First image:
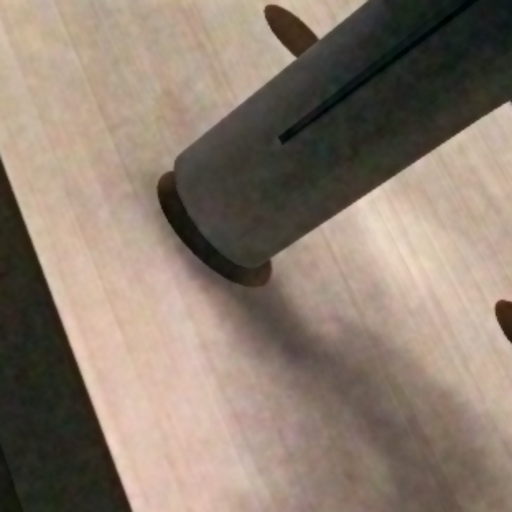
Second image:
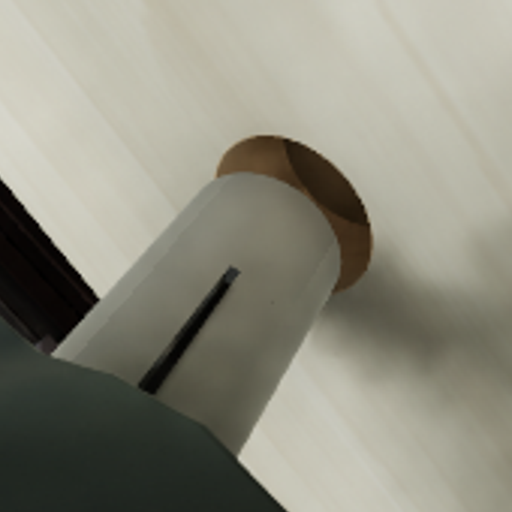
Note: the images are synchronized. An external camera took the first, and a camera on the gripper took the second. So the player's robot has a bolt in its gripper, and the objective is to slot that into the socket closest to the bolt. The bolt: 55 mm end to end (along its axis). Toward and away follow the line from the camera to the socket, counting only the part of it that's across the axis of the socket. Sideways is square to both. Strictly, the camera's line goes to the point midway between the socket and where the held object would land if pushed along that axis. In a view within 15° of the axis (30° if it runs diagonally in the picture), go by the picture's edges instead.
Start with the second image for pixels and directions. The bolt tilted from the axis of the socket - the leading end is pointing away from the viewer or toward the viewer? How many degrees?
Away, 6 degrees

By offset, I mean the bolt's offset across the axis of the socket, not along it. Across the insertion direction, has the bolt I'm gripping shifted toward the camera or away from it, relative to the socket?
It has shifted away from the camera.

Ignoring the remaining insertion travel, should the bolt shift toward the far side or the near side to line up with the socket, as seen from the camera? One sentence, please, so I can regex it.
It should shift toward the near side.

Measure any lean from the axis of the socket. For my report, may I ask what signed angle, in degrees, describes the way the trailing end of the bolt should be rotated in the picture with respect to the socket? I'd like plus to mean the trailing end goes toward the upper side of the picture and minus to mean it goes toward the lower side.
+6°
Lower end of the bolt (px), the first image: (217, 211)
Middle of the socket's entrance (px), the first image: (215, 228)
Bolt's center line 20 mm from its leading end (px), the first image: (367, 101)
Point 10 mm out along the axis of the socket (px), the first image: (277, 166)
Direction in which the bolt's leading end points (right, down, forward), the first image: [-0.73, 0.48, 0.49]
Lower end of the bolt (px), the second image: (265, 242)
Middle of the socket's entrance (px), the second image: (291, 218)
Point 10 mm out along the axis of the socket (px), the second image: (230, 279)
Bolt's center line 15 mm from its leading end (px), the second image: (191, 344)
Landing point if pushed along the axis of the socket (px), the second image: (279, 228)
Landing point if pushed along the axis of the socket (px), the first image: (203, 225)

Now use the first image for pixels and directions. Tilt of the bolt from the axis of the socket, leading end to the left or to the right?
Left

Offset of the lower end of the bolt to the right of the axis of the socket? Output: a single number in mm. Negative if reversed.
-1

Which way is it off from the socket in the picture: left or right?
Left
